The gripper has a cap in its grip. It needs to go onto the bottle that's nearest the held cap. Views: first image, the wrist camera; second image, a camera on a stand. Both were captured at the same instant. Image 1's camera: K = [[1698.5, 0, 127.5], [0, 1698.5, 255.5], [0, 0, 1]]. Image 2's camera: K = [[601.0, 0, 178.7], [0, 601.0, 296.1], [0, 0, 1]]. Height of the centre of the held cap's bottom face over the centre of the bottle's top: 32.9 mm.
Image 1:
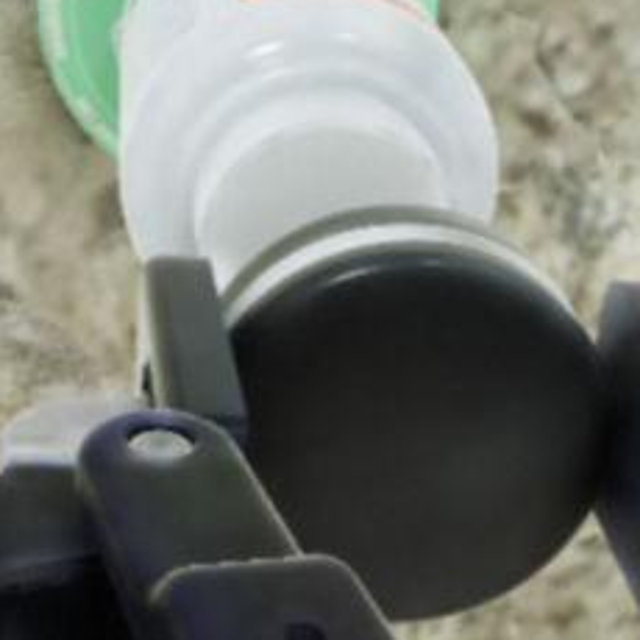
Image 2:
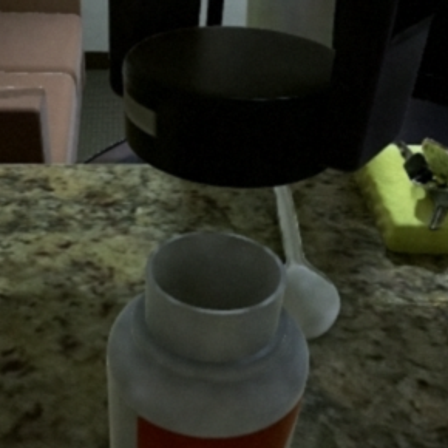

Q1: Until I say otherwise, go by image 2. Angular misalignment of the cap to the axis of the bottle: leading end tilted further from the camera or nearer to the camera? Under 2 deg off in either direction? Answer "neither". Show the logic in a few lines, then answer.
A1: Leading end at (232, 136)
10 mm back along its center line: (237, 83)
If it were straight, that would be at (238, 82)
The difference has a component of 0.4 px nearer to the camera
At about 1.95 px/mm, that's 0.4 / 1.95 = 0.2 mm
Its rear end leans asin(0.2 / 10) = 1° that way, so its leading end points further from the camera
So: neither

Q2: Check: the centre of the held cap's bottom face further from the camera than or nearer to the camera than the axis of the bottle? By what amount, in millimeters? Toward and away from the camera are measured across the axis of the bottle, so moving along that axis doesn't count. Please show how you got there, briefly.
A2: Image 2: leading end at (232, 136), bottle at (216, 268)
Image 1: leading end at (384, 384), bottle at (330, 246)
Let g be the gap along the axis, d the offset away from image 2's camera, and s the offset to the right in image 2
s ≈ 0.4 mm
In image 2 it looks 24.9 mm out along the axis: 0.81 g + 0.58 d = 24.9
In image 1 it looks 15.2 mm out along the axis: 0.38 g - 0.92 d - 0.11 s = 15.2
Solving: g = 32.9 mm, d = -3.0 mm
So: 3.0 mm nearer
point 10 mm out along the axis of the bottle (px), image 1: (340, 277)
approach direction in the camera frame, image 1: [-0.01, -0.36, 0.93]
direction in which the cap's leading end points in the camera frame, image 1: [-0.01, -0.38, 0.92]
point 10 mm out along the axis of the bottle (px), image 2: (220, 231)
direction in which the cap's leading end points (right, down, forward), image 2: [-0.03, 0.77, 0.64]
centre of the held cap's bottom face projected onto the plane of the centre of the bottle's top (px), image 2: (217, 277)
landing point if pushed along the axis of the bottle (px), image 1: (344, 266)
